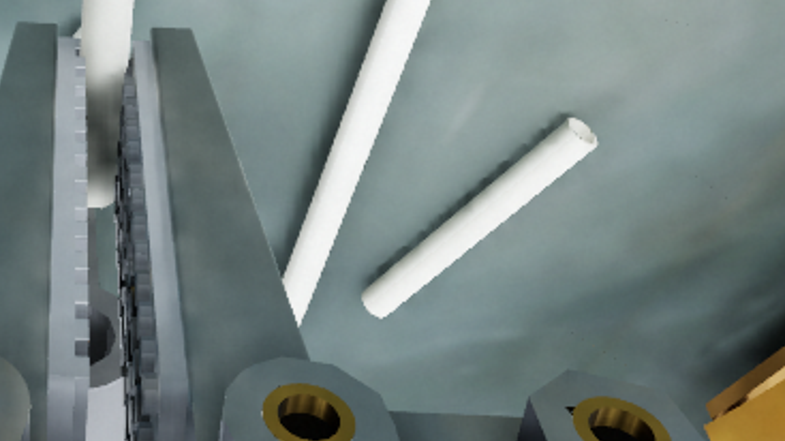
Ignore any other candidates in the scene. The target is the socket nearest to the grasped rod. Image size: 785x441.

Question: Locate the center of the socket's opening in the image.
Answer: [80, 334]
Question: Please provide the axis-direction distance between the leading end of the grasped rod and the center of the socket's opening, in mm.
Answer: 33 mm
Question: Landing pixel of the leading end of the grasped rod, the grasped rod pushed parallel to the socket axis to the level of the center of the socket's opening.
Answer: [81, 354]
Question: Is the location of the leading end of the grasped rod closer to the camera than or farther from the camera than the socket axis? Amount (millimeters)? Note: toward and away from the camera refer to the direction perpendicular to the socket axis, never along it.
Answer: closer, 3 mm
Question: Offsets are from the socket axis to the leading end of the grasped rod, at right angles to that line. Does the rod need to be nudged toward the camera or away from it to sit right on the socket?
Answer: Away from it
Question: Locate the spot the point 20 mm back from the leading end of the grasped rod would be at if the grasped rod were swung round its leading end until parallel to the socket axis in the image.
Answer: [105, 68]
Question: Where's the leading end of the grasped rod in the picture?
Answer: [94, 192]
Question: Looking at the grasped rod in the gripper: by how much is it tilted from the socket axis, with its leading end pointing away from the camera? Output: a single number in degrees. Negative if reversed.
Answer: -5
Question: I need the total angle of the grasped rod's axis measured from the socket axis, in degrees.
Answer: 5°
